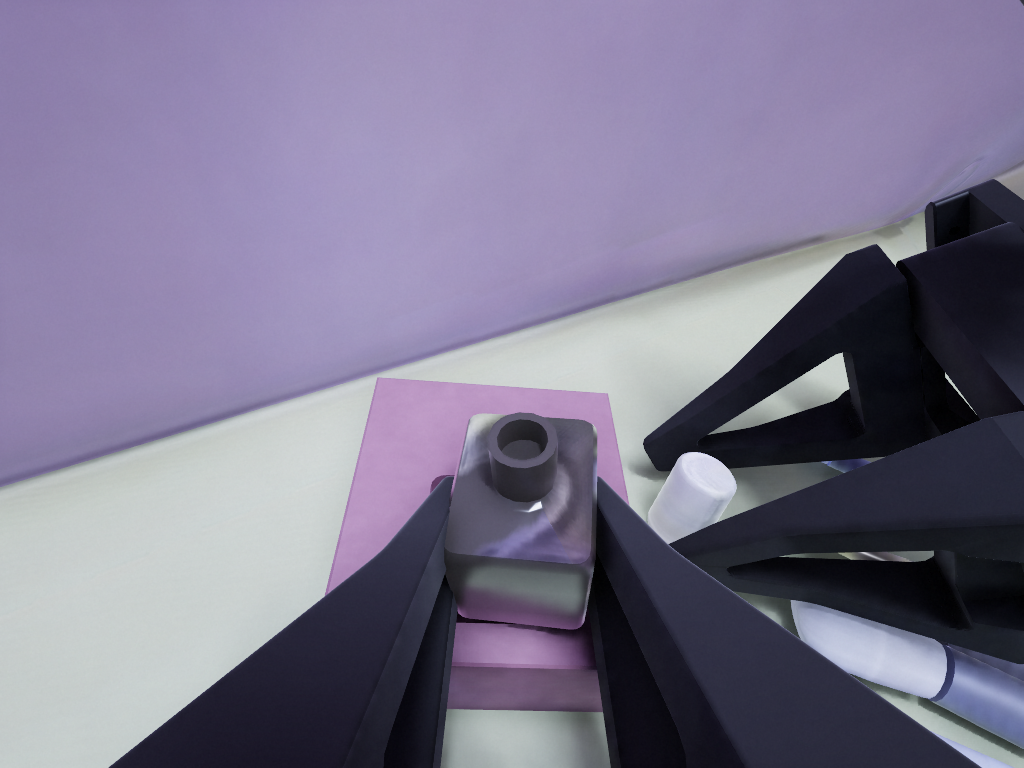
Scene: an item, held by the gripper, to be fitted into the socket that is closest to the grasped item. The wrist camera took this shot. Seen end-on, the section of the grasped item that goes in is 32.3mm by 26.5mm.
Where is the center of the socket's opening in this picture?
(492, 542)

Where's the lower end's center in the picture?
(526, 552)

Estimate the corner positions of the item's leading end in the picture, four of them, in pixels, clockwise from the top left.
(479, 485), (587, 495), (584, 634), (454, 619)

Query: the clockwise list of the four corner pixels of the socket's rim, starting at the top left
(432, 473), (553, 480), (564, 626), (415, 621)

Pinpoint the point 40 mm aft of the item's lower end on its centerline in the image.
(530, 443)

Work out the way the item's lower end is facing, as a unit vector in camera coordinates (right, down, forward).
[0.00, 0.68, 0.73]

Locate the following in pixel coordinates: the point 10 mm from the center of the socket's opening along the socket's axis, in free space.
(496, 519)

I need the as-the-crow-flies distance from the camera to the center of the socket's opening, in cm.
12.9 cm

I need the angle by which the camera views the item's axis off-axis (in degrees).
26 deg

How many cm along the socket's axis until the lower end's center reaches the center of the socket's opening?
0.3 cm

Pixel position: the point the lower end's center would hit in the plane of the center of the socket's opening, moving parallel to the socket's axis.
(524, 559)

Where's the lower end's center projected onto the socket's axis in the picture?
(493, 535)

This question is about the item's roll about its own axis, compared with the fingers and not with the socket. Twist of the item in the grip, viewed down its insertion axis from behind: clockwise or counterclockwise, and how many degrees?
Clockwise 7°

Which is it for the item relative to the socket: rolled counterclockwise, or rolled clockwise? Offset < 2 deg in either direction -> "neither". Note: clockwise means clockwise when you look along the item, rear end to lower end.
clockwise

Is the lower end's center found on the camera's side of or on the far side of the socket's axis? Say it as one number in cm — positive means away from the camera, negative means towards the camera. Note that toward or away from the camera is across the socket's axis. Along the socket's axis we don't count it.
-0.2

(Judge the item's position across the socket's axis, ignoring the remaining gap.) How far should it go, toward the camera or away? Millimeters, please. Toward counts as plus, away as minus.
-2 mm

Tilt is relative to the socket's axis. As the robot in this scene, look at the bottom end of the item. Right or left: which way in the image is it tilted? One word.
right

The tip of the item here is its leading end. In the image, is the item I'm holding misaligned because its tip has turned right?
Yes

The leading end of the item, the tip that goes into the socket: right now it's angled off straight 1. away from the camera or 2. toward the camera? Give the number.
1

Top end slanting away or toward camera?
toward

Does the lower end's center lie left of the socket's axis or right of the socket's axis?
right

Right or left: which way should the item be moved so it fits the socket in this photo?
left
